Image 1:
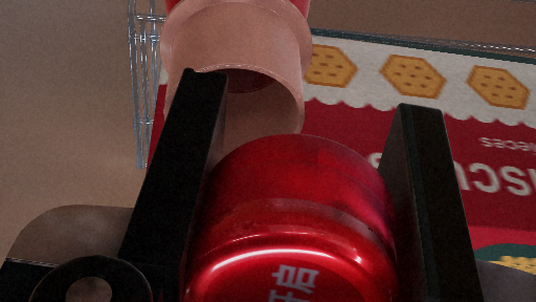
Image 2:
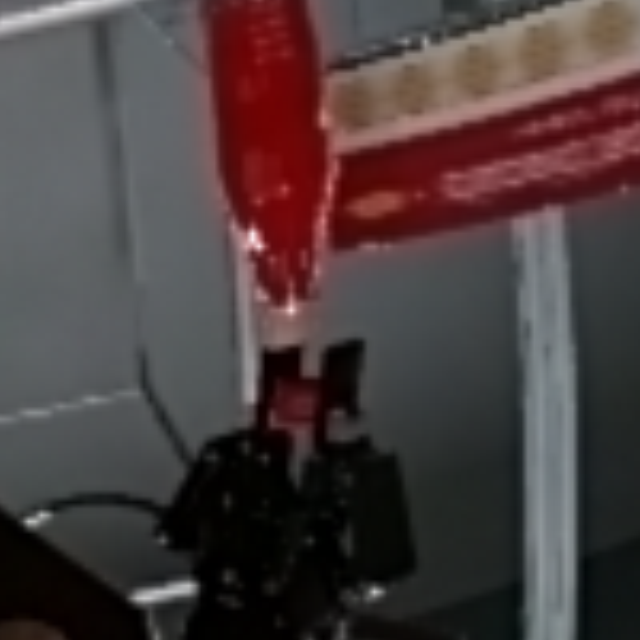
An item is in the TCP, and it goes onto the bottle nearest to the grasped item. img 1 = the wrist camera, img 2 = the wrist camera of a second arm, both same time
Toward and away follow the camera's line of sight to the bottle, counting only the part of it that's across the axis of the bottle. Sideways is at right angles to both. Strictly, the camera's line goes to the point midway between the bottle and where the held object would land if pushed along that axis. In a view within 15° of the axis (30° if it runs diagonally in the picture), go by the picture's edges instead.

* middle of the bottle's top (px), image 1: (234, 119)
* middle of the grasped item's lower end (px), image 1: (296, 210)
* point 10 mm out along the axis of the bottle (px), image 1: (234, 164)
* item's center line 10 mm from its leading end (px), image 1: (291, 260)
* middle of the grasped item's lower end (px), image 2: (308, 381)
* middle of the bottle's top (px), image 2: (290, 341)
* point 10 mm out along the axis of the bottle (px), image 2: (292, 363)
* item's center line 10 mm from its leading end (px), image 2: (303, 404)
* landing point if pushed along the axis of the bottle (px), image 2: (306, 339)
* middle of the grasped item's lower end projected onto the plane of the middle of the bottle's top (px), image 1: (289, 120)
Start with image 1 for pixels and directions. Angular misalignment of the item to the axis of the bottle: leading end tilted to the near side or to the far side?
far side
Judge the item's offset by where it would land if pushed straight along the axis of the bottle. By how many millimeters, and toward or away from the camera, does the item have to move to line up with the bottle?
1 mm toward the camera.
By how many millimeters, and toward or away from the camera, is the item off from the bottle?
1 mm away from the camera.
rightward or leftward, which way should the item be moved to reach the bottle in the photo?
leftward
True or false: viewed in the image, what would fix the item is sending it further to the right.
False
